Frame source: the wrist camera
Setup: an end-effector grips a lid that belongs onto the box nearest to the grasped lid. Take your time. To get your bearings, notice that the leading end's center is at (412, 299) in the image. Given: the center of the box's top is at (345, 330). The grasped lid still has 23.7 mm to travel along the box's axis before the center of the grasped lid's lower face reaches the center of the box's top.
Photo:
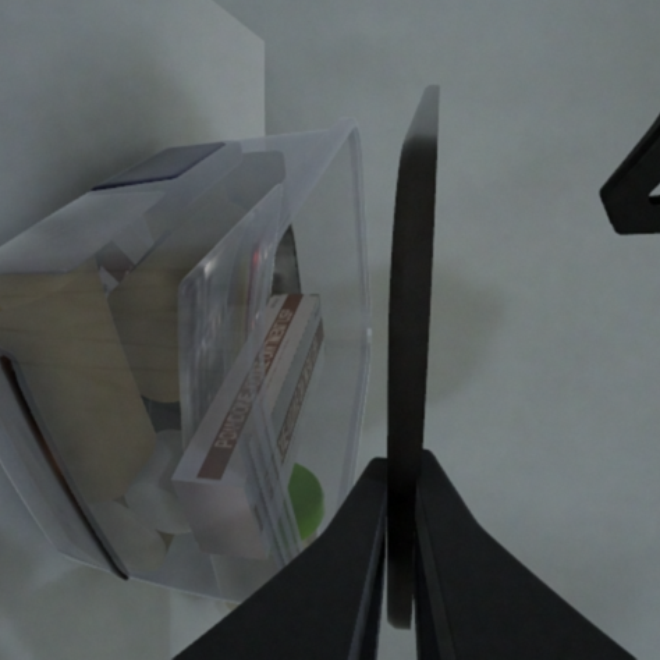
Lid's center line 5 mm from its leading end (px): (427, 299)
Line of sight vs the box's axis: 82 degrees
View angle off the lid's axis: 88 degrees
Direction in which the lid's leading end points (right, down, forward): [-1.00, -0.05, 0.05]
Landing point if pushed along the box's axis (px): (342, 299)
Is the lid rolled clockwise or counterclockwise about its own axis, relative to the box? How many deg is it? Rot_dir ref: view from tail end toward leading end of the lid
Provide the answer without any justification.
Clockwise, 1 degree
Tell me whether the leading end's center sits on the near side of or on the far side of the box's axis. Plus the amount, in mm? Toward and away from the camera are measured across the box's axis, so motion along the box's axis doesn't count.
Hard to tell from this view: probably between 16 mm to the near side and 2 mm to the near side. A closer look or another angle would help.
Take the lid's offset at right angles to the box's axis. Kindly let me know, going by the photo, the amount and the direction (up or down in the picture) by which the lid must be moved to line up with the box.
Down, 11 mm
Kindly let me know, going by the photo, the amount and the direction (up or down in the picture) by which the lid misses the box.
Up, 11 mm
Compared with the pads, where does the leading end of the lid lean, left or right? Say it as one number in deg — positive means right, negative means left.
-87
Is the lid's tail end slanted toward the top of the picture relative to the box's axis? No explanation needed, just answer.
No
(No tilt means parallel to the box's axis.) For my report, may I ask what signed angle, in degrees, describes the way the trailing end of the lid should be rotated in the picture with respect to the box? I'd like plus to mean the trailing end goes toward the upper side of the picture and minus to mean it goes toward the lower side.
+4°
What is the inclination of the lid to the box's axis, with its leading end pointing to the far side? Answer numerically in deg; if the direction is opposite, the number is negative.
1
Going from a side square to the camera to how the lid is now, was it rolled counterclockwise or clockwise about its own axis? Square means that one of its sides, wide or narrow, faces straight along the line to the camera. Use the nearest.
Counterclockwise
